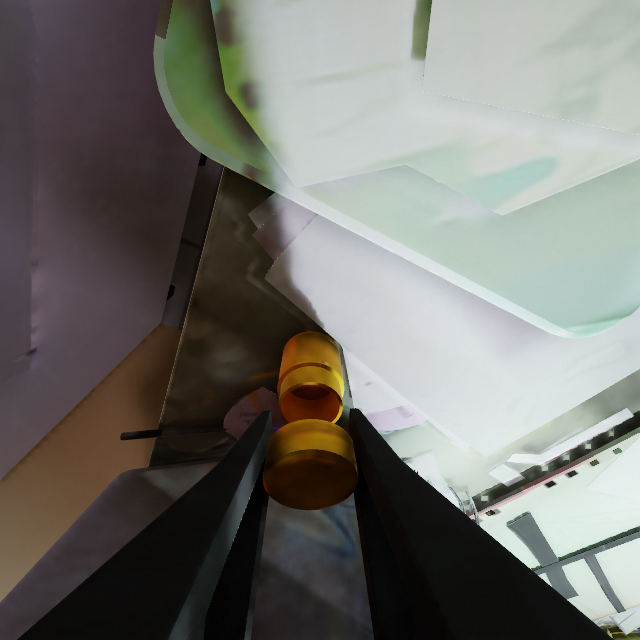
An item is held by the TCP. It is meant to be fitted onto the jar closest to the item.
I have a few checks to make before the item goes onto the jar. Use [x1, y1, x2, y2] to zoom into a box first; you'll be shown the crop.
[220, 320, 390, 490]
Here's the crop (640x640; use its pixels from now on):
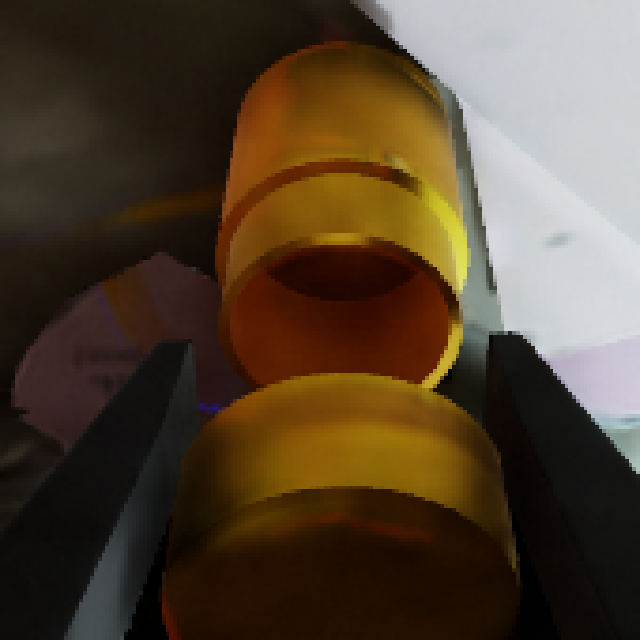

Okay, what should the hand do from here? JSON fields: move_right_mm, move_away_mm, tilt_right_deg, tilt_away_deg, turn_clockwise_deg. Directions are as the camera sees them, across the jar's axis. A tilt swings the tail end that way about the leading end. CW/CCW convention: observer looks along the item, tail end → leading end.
{"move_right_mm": -0.3, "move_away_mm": -2.4, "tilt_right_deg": -1, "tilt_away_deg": 0, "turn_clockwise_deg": 0}
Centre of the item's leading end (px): [341, 493]
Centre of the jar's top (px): [340, 330]
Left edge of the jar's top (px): [217, 330]
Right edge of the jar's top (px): [463, 331]
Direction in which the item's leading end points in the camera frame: [-0.03, -0.45, 0.89]
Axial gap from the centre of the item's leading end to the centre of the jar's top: 1.74 cm
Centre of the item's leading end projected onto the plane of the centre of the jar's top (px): [343, 348]
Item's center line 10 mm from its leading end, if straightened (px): [339, 600]
